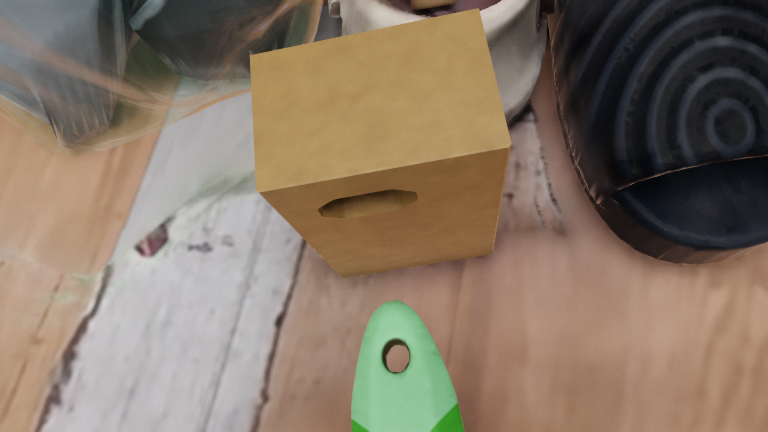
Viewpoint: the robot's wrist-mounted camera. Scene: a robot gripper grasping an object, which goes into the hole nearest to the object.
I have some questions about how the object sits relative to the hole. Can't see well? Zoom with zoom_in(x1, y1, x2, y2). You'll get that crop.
zoom_in(210, 72, 570, 432)
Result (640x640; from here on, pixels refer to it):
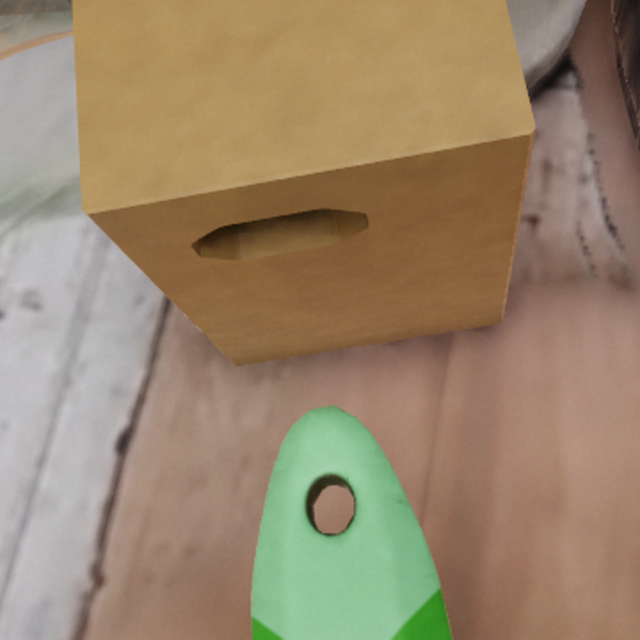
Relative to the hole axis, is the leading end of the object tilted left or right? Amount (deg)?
1° right
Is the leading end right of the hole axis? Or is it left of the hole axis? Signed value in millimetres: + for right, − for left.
3.1
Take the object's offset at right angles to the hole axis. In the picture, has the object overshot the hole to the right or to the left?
It has overshot to the right.
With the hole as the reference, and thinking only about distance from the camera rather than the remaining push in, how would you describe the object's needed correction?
Further from the camera
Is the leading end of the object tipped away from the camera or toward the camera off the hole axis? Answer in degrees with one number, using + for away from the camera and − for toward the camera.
9
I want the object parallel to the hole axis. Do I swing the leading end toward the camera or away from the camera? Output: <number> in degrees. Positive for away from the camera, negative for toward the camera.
-9
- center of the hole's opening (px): [280, 235]
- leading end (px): [322, 410]
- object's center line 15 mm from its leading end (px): [334, 507]
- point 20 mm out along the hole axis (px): [295, 350]
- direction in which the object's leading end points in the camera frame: [-0.11, -0.87, 0.49]
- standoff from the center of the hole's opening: 30.7 mm
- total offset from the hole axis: 4.5 mm
